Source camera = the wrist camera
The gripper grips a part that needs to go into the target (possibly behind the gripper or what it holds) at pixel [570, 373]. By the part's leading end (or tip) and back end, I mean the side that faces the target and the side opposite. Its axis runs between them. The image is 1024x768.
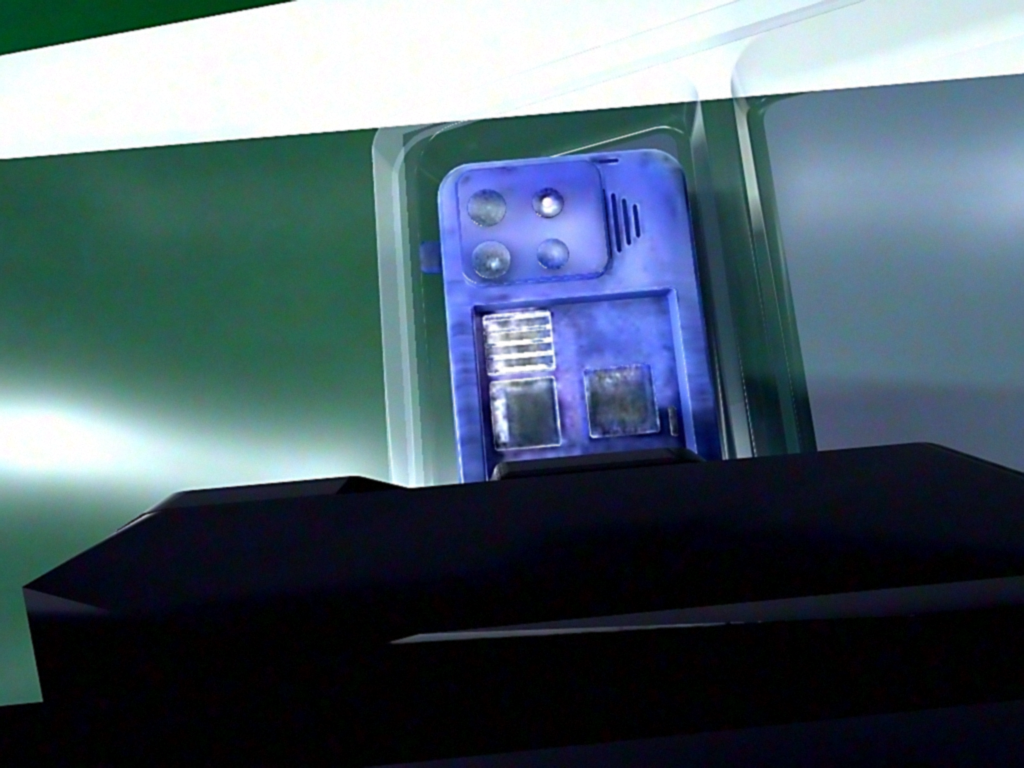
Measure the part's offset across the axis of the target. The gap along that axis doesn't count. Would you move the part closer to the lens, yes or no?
No
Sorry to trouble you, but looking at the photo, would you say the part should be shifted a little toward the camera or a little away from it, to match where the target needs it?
away
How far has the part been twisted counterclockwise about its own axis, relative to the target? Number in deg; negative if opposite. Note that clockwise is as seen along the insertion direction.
0
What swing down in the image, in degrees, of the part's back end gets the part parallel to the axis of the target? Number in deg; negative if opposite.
6
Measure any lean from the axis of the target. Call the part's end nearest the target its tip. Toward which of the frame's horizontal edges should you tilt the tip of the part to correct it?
Toward the top edge
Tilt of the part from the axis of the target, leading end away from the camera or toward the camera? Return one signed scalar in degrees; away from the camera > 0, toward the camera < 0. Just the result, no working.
20
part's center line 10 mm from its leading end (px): x=575, y=452
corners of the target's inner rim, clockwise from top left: x=412, y=137, x=693, y=49, x=791, y=703, x=449, y=690
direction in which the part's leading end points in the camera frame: [0.00, 0.13, 0.99]
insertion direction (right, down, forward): [0.36, 0.12, 0.93]
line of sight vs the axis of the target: 18°
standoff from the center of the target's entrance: 18.7 mm
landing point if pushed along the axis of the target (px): x=591, y=454
